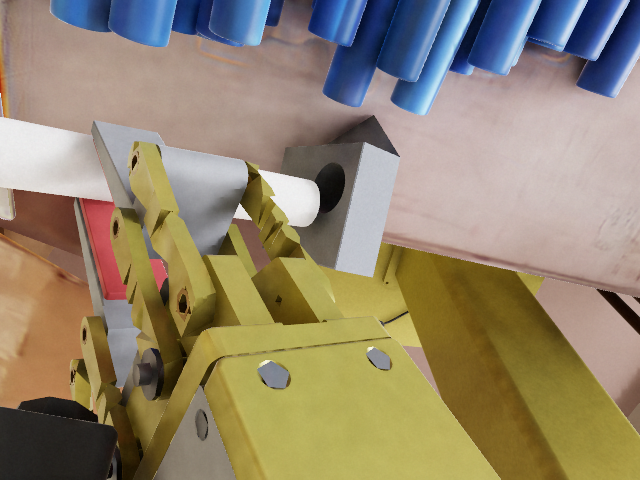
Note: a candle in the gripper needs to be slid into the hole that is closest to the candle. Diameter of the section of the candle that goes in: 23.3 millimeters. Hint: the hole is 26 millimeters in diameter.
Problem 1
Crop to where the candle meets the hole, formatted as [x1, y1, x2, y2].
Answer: [260, 150, 400, 290]
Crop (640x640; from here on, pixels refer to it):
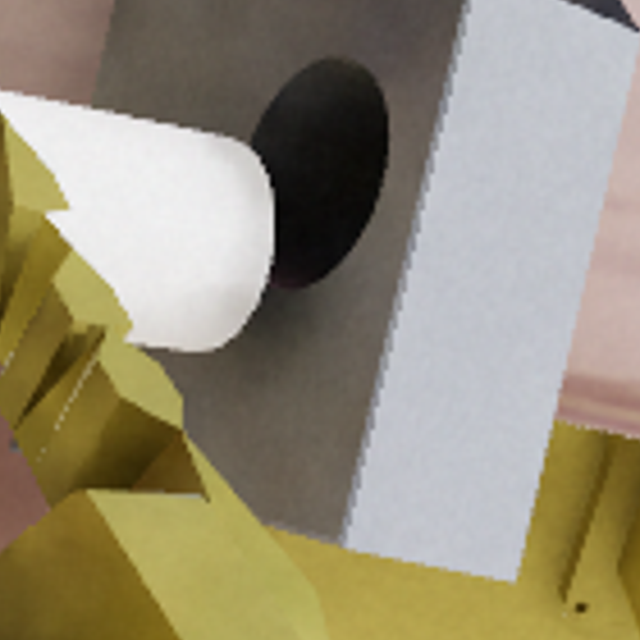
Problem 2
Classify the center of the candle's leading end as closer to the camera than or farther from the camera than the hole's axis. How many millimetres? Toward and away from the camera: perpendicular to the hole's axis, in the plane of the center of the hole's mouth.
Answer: 4 mm farther
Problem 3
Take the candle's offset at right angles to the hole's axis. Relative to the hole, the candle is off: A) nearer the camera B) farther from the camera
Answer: B
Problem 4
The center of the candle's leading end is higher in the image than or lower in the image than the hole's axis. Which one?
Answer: lower
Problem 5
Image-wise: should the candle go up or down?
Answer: Up
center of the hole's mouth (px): (310, 173)
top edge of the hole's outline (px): (346, 56)
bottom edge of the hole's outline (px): (274, 288)
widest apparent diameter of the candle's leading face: 215 px
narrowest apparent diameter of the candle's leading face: 119 px
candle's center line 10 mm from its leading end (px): (138, 232)
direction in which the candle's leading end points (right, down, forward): [0.80, 0.09, 0.59]
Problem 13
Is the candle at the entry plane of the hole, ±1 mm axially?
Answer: no
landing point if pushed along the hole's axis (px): (263, 259)
